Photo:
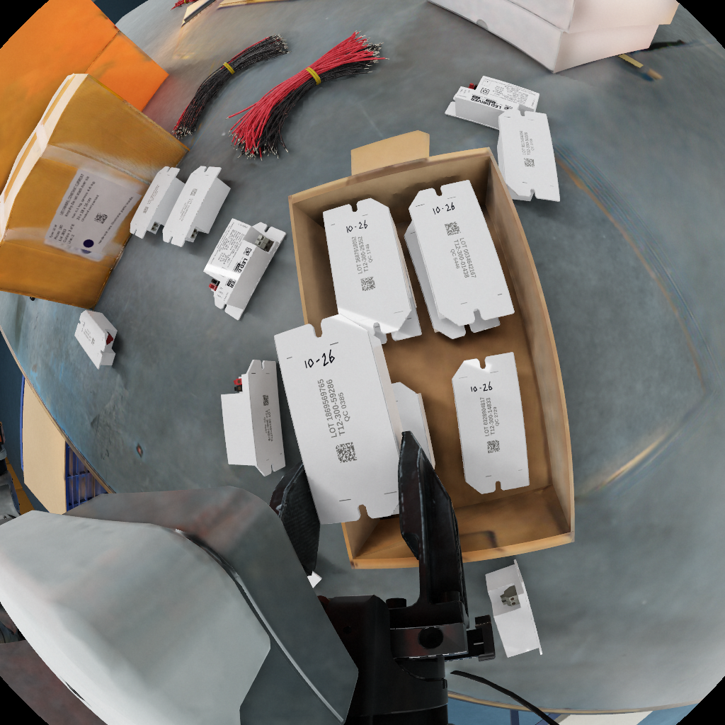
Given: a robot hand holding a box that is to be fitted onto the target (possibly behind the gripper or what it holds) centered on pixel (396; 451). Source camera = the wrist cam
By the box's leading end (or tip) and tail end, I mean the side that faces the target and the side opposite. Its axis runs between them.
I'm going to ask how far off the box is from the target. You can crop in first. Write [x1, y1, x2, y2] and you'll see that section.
[280, 240, 610, 570]
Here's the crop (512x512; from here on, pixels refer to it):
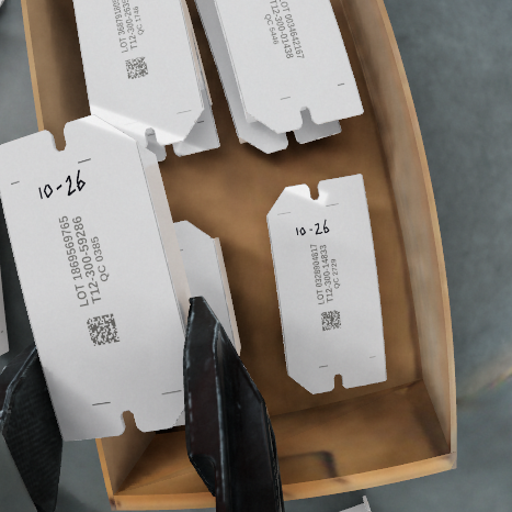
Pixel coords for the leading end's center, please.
(118, 272)
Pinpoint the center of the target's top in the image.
(180, 328)
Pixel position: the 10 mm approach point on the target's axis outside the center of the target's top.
(177, 333)
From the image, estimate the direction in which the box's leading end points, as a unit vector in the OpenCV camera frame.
[0.24, 0.05, 0.97]
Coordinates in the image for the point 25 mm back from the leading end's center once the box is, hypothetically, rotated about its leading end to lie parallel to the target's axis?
(92, 283)
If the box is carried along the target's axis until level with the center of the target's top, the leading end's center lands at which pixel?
(152, 257)
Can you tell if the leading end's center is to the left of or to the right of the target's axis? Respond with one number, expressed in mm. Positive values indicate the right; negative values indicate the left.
-11.7
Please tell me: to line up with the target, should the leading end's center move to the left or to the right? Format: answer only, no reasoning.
Right
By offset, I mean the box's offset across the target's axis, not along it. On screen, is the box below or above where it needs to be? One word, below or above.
above
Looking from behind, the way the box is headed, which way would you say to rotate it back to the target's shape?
Clockwise.
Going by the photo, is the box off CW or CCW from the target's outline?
It's off 1.9° CCW.
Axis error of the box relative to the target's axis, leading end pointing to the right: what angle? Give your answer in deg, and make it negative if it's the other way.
-0.8
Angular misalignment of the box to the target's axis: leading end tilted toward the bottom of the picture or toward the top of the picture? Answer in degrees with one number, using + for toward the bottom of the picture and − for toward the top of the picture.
0.3
